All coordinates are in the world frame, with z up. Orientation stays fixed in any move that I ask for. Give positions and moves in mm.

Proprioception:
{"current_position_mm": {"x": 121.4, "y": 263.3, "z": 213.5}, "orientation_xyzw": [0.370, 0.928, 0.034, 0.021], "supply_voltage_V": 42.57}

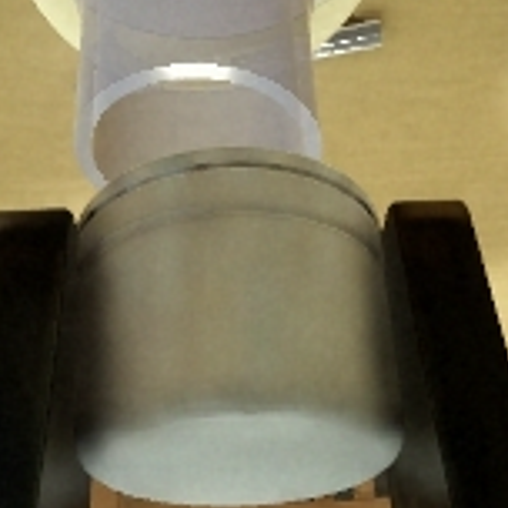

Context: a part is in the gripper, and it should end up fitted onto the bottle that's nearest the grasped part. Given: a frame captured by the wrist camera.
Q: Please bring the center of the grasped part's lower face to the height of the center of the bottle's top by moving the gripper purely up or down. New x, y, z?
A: {"x": 121.4, "y": 263.3, "z": 208.1}
